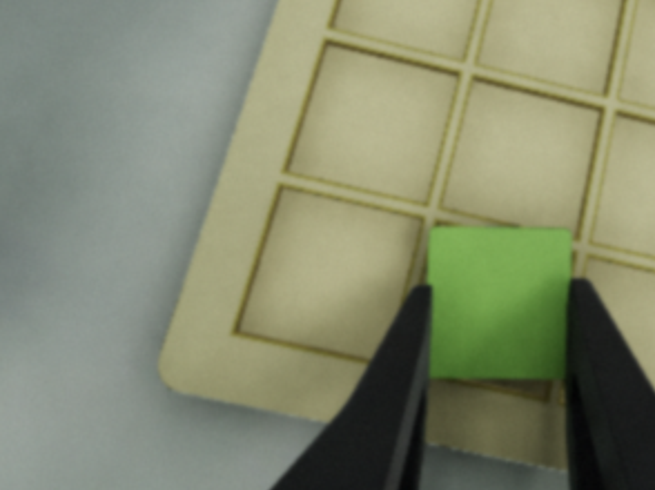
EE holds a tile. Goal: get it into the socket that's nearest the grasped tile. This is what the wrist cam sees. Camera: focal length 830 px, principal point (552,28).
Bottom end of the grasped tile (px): (499,299)
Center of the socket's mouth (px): (490,308)

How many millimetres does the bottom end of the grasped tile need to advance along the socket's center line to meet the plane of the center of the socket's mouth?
Unclear from nearly end-on: about 0 to 9 mm. A look from the side would help.
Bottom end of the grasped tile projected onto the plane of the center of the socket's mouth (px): (496,297)

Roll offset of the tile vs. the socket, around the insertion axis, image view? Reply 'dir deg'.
ccw 11.7

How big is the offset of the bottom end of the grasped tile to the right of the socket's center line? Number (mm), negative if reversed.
1.0

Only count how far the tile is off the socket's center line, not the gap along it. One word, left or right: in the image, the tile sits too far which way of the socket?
right

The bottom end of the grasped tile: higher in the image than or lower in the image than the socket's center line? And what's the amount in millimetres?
Higher, 1.9 mm

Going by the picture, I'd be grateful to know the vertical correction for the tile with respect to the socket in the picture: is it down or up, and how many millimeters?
Down, 1.9 mm

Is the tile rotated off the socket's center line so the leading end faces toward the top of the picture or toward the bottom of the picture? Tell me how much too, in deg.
Up, 5.2°

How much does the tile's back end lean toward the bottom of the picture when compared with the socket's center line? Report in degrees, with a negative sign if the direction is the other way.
5.2
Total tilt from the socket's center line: 9.5°
